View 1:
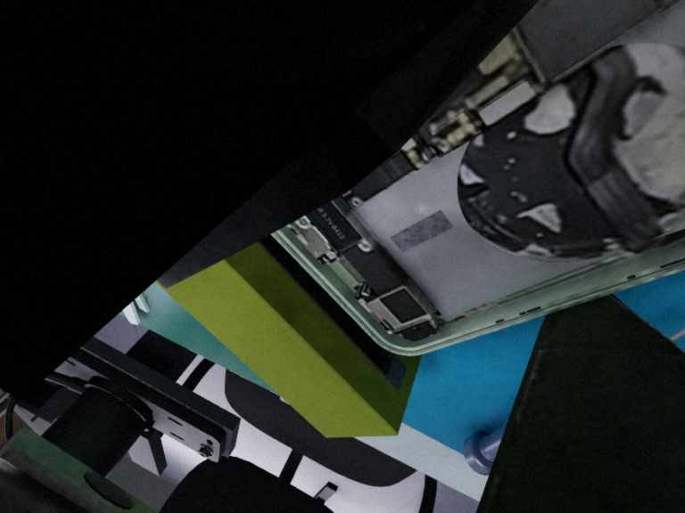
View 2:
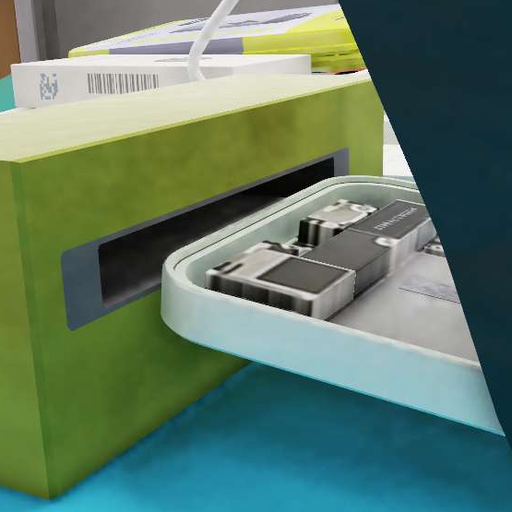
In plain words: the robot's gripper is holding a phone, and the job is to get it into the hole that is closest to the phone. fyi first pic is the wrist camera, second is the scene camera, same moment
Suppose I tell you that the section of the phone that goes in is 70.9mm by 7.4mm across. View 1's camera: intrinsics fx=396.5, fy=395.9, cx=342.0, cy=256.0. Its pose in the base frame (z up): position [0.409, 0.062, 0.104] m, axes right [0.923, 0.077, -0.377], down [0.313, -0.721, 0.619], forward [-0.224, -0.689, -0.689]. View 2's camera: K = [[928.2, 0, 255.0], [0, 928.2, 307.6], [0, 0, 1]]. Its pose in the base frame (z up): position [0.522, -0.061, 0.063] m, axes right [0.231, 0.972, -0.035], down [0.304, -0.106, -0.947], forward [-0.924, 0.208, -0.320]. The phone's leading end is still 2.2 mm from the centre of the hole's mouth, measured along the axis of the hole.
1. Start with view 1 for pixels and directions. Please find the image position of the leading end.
[327, 283]

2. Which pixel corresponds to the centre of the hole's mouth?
[322, 291]

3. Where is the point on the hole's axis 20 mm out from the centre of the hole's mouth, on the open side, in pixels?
[368, 273]

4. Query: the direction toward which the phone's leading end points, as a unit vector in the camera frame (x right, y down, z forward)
[-0.72, 0.40, 0.57]

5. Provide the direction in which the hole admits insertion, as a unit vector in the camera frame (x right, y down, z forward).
[-0.68, 0.32, 0.66]

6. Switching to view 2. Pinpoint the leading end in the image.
[256, 231]

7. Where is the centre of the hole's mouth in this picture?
[240, 218]

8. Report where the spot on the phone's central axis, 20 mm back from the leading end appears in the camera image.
[371, 258]

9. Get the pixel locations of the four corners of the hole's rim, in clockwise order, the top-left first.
[97, 245], [334, 156], [334, 200], [103, 309]

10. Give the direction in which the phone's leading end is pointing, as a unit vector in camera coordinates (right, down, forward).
[-0.88, -0.24, 0.42]

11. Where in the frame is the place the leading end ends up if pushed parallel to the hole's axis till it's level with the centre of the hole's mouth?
[244, 230]

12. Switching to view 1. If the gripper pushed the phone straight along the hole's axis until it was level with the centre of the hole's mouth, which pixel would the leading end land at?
[322, 285]

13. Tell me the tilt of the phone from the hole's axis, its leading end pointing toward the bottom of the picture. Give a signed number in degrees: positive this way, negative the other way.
4

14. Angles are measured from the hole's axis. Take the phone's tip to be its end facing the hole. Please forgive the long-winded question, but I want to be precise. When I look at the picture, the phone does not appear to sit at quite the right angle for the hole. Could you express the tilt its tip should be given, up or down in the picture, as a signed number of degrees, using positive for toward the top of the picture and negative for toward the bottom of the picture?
+4°

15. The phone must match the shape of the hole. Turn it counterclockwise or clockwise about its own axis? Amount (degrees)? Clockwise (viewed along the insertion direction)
1° clockwise

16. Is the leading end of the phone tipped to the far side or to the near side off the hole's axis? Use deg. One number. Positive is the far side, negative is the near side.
-6

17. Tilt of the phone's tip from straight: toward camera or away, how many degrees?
Toward, 6°

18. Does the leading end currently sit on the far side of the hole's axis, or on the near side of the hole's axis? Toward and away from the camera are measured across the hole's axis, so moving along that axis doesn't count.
Far side

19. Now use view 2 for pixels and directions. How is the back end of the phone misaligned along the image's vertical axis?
Tilted down
